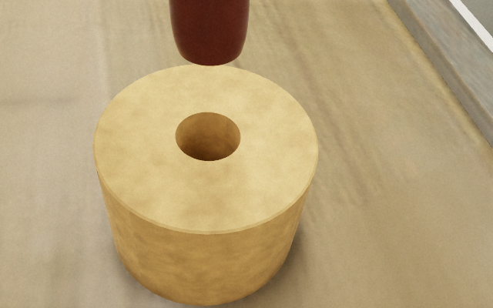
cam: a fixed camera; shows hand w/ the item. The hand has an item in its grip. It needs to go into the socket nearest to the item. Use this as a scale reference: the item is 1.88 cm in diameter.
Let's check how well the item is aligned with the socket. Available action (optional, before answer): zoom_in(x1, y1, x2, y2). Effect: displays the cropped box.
zoom_in(80, 0, 330, 250)
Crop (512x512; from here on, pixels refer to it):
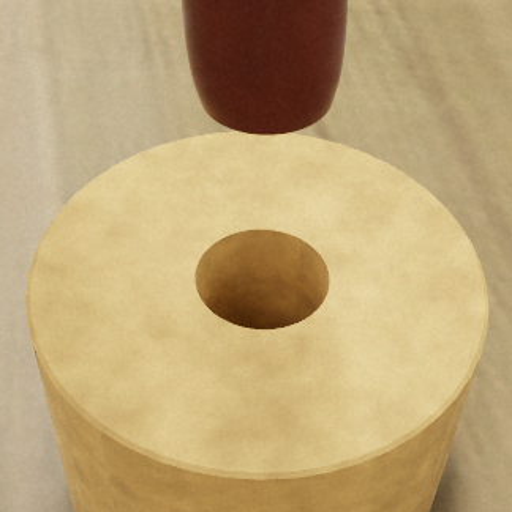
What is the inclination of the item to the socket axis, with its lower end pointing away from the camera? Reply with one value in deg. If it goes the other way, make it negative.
-5
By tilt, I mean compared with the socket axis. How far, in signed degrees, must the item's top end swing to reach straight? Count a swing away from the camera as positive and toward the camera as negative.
-5°
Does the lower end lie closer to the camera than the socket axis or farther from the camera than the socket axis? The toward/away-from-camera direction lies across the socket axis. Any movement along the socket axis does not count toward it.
closer
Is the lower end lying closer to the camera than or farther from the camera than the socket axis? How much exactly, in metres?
0.002 m closer
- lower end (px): (266, 99)
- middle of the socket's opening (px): (262, 277)
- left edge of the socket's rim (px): (195, 274)
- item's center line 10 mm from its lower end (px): (265, 25)
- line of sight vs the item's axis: 57°
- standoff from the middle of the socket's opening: 0.035 m
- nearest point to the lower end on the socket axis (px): (270, 90)
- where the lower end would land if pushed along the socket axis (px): (259, 285)
